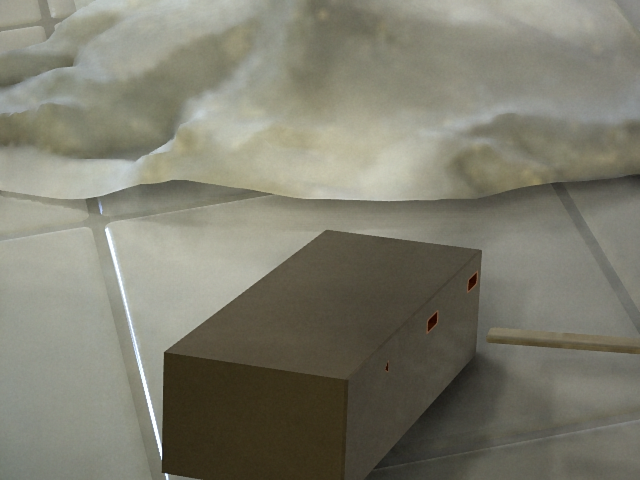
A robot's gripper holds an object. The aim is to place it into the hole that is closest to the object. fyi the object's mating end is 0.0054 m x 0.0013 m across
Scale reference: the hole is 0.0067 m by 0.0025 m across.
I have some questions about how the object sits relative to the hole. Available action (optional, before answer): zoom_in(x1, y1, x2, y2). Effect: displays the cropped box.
zoom_in(370, 190, 620, 440)
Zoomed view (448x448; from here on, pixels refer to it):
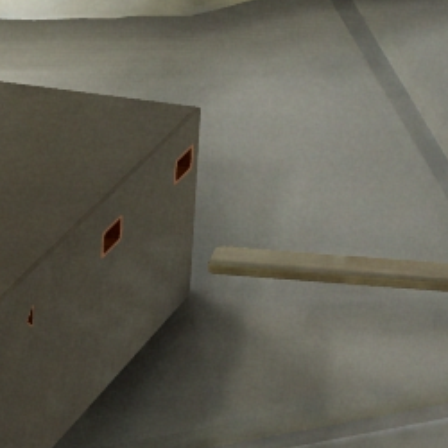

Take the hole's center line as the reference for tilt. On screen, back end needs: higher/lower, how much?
Lower, 4°

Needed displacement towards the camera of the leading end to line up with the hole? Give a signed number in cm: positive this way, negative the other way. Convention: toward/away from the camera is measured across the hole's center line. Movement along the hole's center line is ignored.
0.96

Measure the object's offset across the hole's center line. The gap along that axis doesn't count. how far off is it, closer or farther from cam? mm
farther, 9.6 mm

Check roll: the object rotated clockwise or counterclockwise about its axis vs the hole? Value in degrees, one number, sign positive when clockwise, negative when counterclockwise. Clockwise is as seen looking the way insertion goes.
-8

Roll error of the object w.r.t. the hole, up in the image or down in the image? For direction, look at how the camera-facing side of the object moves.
down

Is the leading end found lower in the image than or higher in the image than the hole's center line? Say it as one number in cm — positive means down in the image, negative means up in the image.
0.10

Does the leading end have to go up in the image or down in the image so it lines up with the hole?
up

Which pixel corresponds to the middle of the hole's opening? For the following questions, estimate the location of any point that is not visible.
[111, 236]

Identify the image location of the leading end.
[212, 259]

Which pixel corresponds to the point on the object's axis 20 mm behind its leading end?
[386, 272]

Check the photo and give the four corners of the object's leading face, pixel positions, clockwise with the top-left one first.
[216, 244], [217, 254], [207, 274], [207, 264]

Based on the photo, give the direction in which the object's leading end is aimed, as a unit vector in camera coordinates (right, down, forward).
[-0.96, -0.06, 0.28]

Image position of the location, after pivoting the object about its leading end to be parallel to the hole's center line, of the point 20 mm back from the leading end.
[384, 284]

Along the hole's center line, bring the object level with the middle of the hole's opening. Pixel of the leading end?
[131, 248]
